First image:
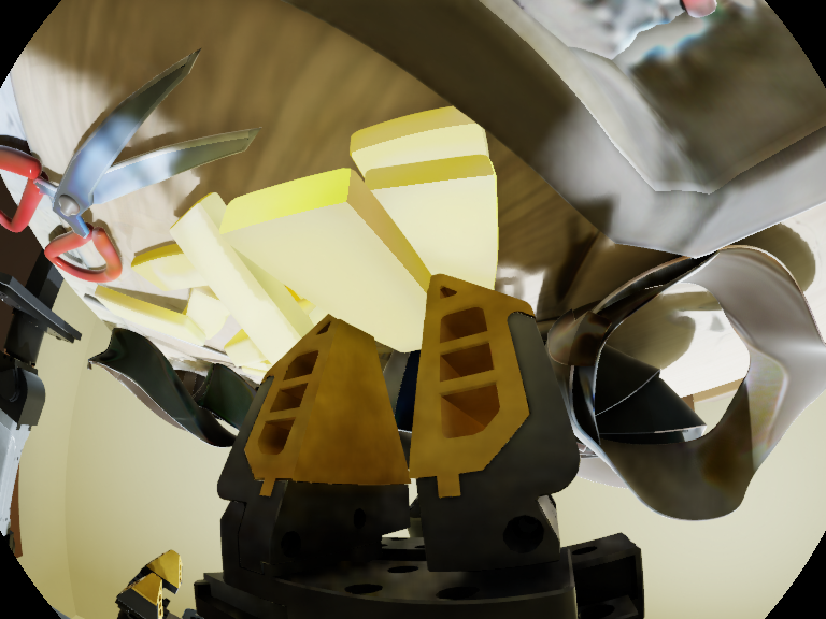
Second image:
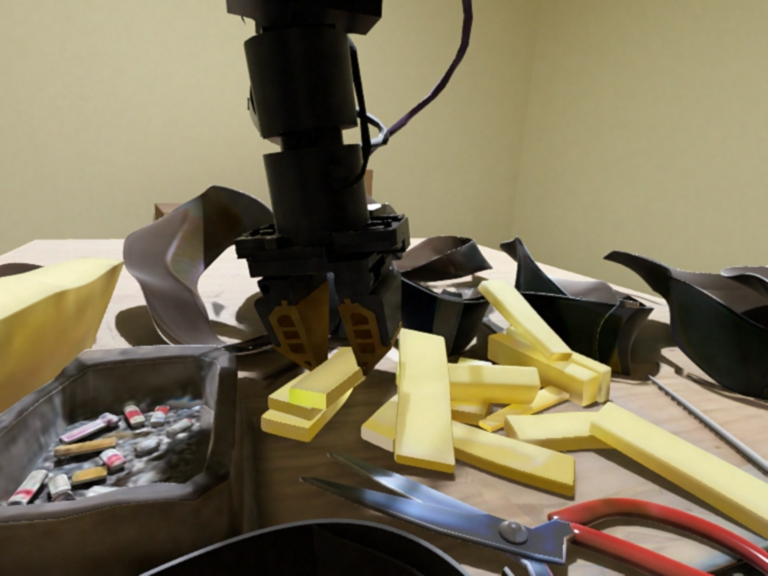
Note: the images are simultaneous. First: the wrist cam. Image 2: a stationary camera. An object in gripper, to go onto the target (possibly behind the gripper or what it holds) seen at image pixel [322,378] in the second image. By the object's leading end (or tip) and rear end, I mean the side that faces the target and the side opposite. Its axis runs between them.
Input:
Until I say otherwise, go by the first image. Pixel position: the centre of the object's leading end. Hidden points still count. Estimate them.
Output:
(380, 277)
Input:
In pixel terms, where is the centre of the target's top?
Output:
(446, 271)
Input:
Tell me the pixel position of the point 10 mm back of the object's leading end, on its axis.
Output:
(383, 308)
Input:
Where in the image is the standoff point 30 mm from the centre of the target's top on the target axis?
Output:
(446, 360)
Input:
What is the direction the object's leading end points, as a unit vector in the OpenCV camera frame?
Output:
[-0.13, -0.91, 0.40]
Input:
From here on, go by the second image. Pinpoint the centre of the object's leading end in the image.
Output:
(338, 380)
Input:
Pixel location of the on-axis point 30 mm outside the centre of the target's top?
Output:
(324, 337)
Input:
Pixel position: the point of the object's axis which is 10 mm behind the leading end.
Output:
(337, 365)
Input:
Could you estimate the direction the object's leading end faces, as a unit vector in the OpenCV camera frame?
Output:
[0.06, 0.99, 0.12]
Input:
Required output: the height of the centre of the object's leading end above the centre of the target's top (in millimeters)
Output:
7.3
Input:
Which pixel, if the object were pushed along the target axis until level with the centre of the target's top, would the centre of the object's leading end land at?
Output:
(338, 391)
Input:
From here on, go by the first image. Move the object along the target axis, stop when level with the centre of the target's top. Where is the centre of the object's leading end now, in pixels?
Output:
(382, 257)
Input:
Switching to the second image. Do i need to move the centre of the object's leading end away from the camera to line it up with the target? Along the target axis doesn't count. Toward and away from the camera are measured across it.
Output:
yes
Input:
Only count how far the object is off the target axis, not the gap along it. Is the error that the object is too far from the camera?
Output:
No
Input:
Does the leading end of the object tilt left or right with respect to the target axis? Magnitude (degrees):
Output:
6.1 degrees right
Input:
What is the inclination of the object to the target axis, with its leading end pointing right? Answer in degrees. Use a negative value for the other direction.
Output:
6.1
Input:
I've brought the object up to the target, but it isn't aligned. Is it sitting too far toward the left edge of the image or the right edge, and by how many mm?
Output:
The right edge, 10.7 mm
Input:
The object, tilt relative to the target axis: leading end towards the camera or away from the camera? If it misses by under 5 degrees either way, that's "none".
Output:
towards
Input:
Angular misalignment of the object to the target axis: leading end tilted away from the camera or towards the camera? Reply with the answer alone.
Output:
towards
